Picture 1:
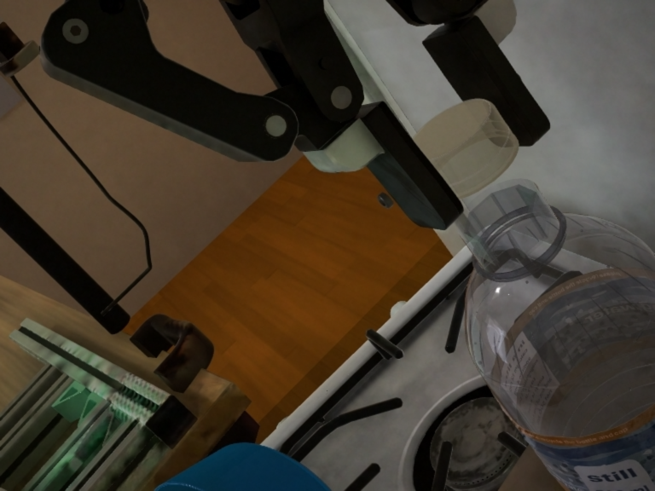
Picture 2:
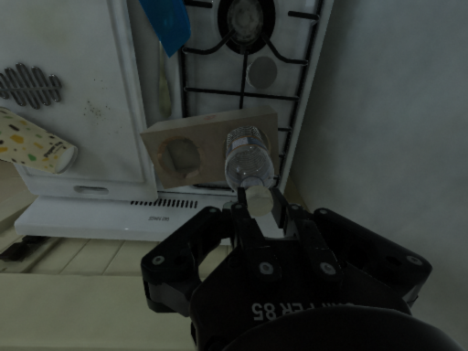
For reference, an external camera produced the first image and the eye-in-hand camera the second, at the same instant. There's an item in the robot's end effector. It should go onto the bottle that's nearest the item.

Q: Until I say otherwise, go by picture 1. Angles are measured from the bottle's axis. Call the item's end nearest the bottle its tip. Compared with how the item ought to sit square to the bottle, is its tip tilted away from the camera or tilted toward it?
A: Toward it

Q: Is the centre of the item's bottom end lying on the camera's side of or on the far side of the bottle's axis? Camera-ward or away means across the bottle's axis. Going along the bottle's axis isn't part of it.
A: far side

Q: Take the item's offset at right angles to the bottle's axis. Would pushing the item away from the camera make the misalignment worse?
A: Yes
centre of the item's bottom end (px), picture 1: [472, 167]
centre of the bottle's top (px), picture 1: [499, 212]
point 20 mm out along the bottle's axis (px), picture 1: [463, 158]
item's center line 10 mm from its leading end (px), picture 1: [453, 138]
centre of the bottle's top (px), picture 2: [252, 192]
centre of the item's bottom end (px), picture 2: [257, 197]
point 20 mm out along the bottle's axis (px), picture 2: [254, 204]
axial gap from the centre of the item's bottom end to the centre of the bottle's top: 13.8 mm
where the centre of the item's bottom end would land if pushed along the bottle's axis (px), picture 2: [255, 189]
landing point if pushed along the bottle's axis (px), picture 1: [496, 203]

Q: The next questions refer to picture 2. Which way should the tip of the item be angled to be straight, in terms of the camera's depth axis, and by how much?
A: Toward the camera, 2°
